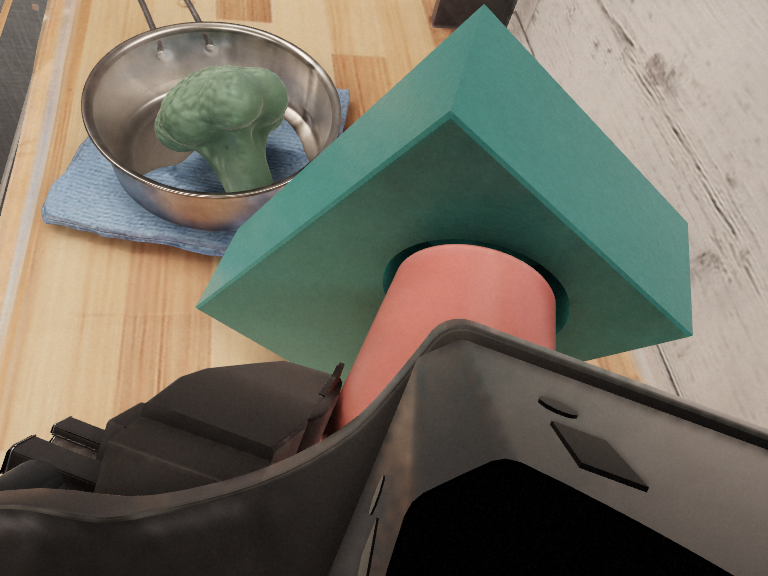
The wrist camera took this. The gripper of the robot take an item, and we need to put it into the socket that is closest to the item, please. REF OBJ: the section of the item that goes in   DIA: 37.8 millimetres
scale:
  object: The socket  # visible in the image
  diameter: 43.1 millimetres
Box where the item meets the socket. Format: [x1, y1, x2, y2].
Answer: [270, 0, 660, 390]
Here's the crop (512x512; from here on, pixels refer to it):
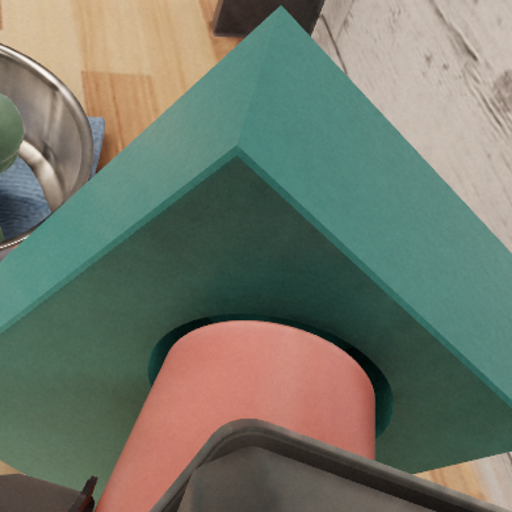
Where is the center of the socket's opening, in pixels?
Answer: (265, 395)
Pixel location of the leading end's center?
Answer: (266, 387)
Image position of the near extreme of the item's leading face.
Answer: (280, 321)
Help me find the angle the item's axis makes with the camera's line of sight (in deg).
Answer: 55.6
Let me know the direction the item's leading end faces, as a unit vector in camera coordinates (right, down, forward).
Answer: [0.27, -0.80, 0.54]
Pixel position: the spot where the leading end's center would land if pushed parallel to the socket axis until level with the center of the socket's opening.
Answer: (274, 350)
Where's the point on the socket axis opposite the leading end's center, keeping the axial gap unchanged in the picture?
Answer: (257, 430)
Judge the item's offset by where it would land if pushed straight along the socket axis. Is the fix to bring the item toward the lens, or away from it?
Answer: Away from the lens, 13.3 mm.
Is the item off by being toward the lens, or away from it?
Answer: Toward the lens, 13.3 mm.
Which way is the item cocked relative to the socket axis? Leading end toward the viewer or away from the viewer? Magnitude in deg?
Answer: 0.3° toward
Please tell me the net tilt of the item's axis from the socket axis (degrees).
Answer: 0.5
